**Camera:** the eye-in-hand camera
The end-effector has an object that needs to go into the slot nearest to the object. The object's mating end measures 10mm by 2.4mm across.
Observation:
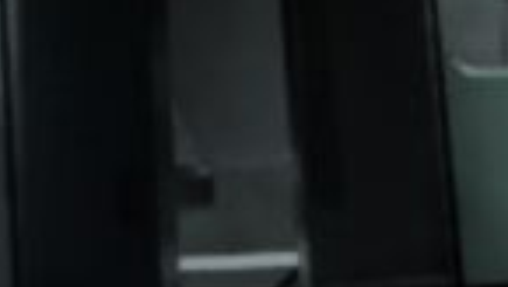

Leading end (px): (244, 159)
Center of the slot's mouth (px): (149, 188)
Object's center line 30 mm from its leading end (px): (223, 6)
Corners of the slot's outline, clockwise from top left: (85, 169), (212, 163), (214, 208), (85, 213)
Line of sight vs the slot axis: 5°
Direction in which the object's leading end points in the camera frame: [0.02, 0.51, 0.86]
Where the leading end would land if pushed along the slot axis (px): (244, 177)
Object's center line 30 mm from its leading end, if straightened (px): (242, 119)

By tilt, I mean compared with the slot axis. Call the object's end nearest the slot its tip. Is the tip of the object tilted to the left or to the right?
The tip is tilted to the right.

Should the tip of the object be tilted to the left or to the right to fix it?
The tip should be tilted to the left.

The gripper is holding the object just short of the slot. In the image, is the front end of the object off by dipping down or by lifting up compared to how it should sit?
down

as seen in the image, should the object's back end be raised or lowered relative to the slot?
it should be lowered.

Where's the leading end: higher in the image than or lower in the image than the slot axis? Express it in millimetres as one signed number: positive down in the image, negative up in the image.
-1.0

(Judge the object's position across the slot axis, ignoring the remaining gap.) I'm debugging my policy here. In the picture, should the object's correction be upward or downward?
Downward
